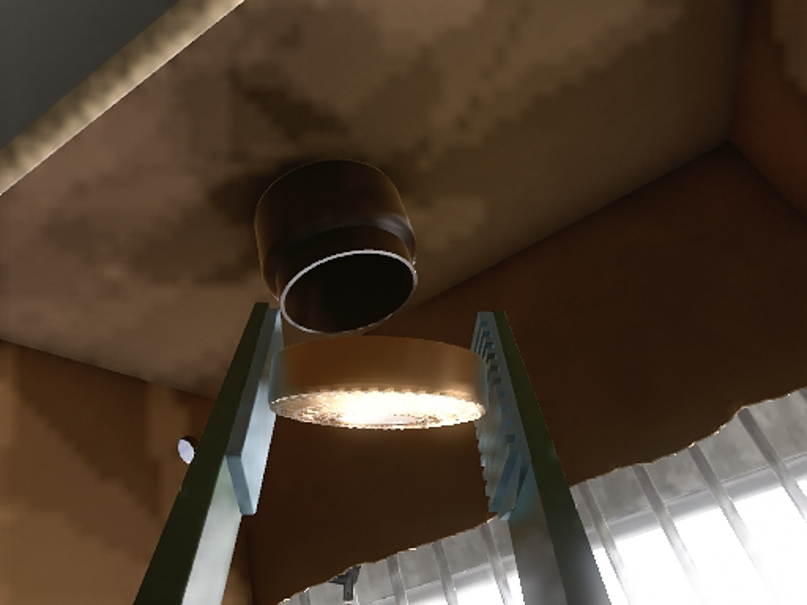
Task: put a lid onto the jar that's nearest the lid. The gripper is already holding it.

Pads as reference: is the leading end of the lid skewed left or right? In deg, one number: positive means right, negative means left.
0
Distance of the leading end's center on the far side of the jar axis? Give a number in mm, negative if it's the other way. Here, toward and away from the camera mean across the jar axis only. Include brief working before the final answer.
Leading end at [380, 366], jar at [350, 296]
Gap along the axis ≈ 37.7 mm
Pushed straight on, it lands at [349, 256]
Its miss has a component of 38.6 px to the near side
Scale that way ≈ 1.85 px/mm
Offset = 38.6 / 1.85 = 20.9 mm
=> -20.9
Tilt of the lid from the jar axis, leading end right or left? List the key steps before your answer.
Leading end at [380, 366]
10 mm back along its center line: [378, 405]
If it were straight, that would be at [389, 401]
The difference has a component of 11.5 px left
At about 3.99 px/mm, that's 11.5 / 3.99 = 2.9 mm
Its rear end leans asin(2.9 / 10) = 17° that way, so its leading end points right
=> right
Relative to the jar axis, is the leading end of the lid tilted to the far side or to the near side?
near side
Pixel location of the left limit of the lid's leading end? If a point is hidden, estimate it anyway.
[275, 365]
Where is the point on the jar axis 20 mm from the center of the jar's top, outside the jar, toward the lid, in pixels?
[364, 347]
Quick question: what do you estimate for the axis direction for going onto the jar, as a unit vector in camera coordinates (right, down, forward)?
[-0.27, -0.81, 0.52]
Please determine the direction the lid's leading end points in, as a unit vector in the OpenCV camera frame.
[0.01, -0.93, 0.36]
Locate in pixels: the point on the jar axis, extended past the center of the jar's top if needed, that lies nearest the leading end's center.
[378, 398]
